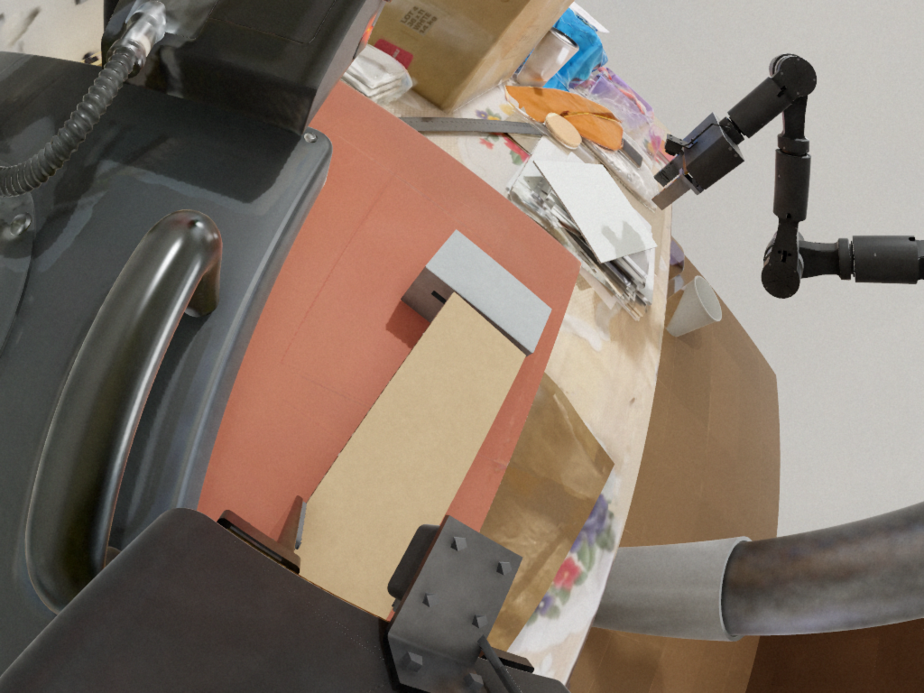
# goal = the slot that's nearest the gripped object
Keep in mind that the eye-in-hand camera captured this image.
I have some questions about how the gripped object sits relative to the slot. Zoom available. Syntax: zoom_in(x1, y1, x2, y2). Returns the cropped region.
zoom_in(210, 193, 710, 693)
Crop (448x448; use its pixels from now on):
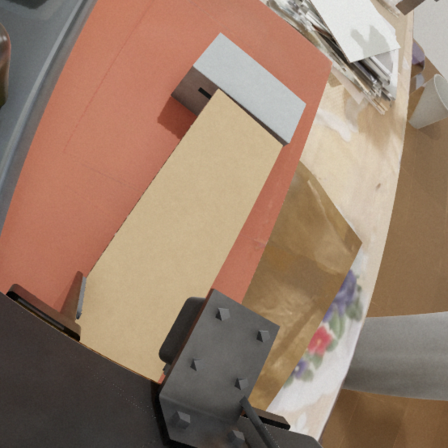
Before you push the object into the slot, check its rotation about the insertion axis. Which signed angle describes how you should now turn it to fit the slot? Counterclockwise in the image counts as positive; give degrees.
+3°
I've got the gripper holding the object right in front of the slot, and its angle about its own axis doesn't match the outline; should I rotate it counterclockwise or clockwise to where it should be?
Rotate it 3° counterclockwise.
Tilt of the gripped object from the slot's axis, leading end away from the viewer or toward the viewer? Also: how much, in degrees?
1° toward
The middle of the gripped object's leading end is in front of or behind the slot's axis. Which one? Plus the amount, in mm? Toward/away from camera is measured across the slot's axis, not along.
20.8 mm in front
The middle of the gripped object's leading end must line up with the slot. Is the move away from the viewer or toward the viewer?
Away
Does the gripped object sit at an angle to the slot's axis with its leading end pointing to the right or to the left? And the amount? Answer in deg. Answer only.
1° right
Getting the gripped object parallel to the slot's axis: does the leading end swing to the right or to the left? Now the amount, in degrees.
1° left
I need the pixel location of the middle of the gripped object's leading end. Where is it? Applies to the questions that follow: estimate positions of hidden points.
(250, 118)
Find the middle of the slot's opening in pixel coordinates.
(231, 114)
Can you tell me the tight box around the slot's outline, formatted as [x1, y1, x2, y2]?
[197, 86, 265, 141]
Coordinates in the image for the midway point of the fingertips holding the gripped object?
(127, 326)
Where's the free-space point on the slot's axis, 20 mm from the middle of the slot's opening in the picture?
(220, 133)
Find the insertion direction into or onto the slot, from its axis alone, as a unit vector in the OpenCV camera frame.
[0.42, -0.70, 0.58]
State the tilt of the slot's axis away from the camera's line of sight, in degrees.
51
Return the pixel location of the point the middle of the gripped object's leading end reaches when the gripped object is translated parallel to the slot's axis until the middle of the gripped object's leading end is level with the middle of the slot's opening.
(256, 108)
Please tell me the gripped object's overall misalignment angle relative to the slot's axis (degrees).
2
